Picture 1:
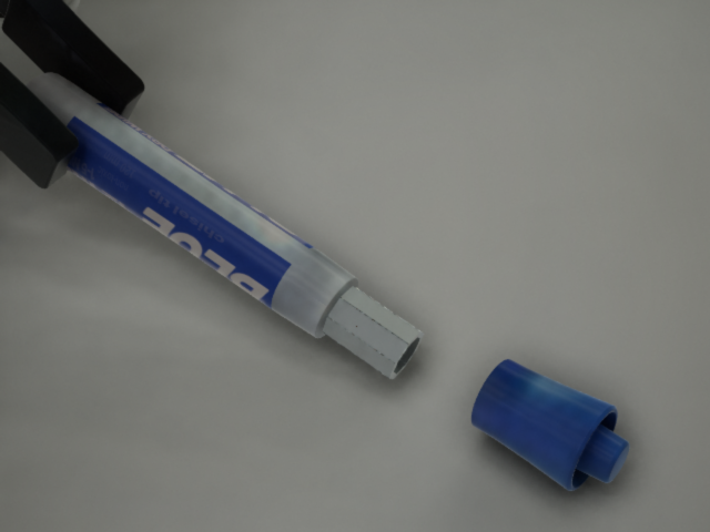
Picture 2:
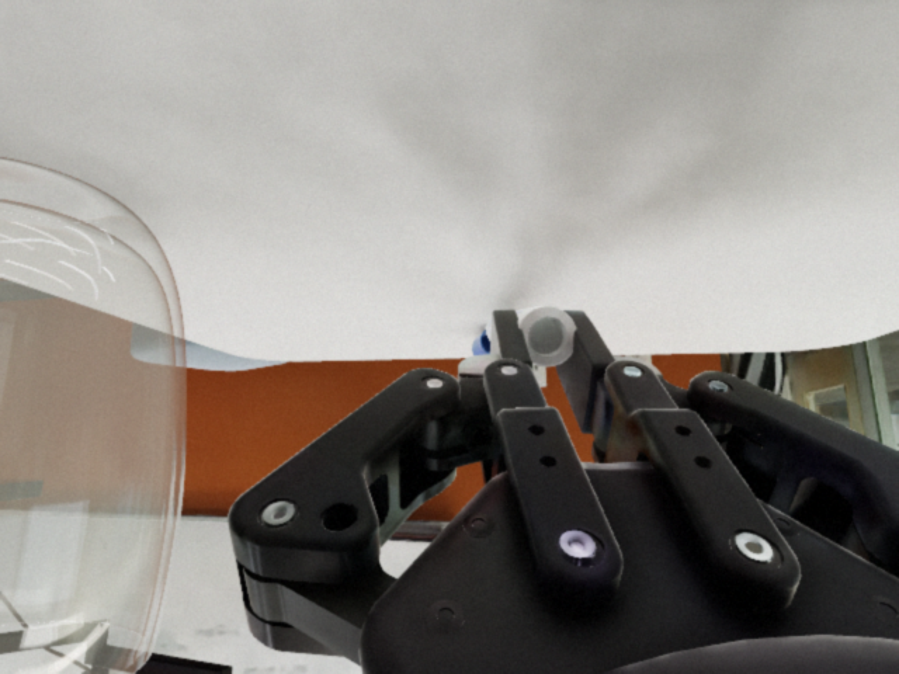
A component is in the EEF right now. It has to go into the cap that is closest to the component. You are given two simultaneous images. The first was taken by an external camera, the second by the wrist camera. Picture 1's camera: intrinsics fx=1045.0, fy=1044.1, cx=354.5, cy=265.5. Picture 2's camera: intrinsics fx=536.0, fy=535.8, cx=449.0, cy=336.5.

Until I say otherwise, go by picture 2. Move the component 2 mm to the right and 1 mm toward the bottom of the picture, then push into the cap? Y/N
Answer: No. Tilt the component's tail end 14 degrees toward the top of the picture, pivoting on its leading end. Then make that move, and push it straight in.
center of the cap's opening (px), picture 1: [492, 393]
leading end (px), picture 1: [406, 355]
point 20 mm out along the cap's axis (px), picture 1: [414, 349]
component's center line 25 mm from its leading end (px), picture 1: [315, 293]
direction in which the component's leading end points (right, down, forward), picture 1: [0.80, 0.54, -0.26]
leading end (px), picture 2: [498, 329]
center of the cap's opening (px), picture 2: [494, 340]
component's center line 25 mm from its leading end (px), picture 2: [505, 330]
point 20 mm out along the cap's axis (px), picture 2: [501, 332]
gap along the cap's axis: 21 mm
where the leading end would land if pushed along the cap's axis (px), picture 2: [491, 338]
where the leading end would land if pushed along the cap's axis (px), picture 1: [488, 401]
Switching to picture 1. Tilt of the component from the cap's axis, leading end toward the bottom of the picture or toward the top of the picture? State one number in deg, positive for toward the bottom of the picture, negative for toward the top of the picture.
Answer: 5
